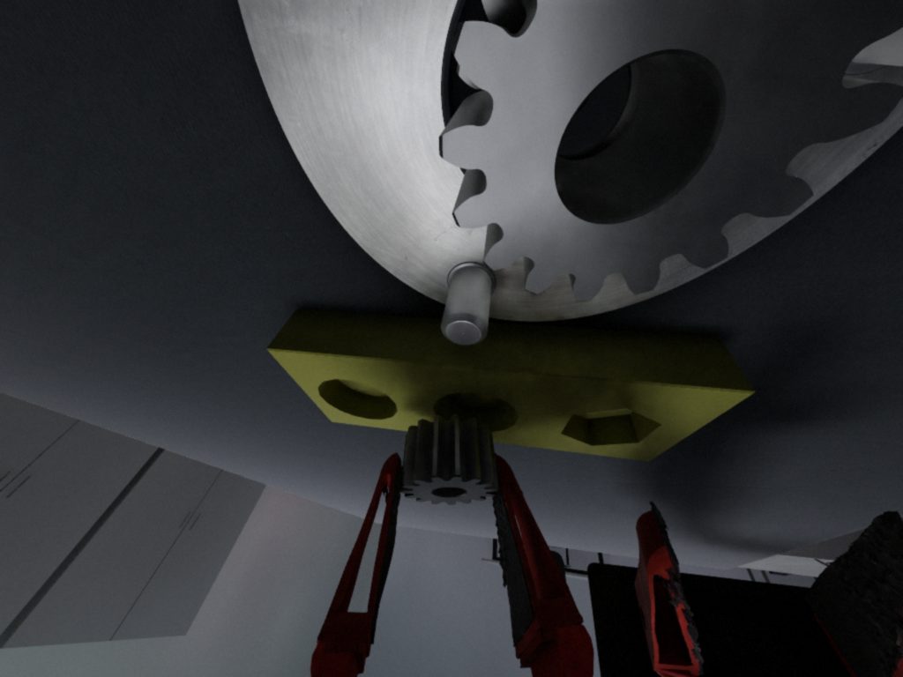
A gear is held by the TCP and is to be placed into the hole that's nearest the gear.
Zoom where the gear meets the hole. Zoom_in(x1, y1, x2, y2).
zoom_in(340, 350, 590, 600)
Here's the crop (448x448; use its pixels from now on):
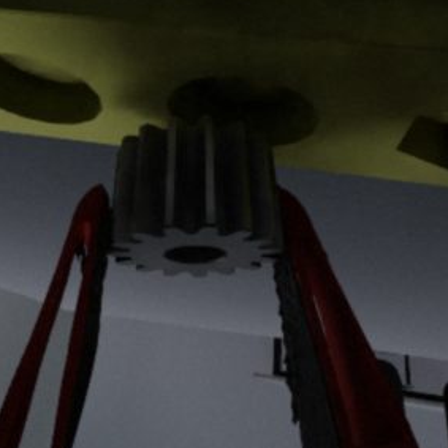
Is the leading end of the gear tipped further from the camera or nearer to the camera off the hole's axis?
Further
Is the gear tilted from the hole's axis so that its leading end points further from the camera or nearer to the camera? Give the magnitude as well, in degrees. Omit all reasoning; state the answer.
Further, 3°
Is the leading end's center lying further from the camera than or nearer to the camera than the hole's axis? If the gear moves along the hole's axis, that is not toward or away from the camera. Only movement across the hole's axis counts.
Further
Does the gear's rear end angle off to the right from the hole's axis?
Yes
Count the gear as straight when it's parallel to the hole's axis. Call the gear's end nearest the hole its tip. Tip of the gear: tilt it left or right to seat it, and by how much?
Right by 9°
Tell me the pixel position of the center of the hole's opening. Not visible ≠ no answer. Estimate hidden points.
(241, 115)
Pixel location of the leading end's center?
(195, 152)
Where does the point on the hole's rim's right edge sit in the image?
(318, 126)
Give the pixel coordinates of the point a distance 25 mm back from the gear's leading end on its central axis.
(195, 252)
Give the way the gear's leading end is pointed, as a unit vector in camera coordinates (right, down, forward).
[-0.01, -0.72, 0.70]
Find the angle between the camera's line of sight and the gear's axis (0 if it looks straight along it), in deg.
66°
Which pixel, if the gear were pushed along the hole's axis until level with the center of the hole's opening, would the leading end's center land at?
(201, 115)
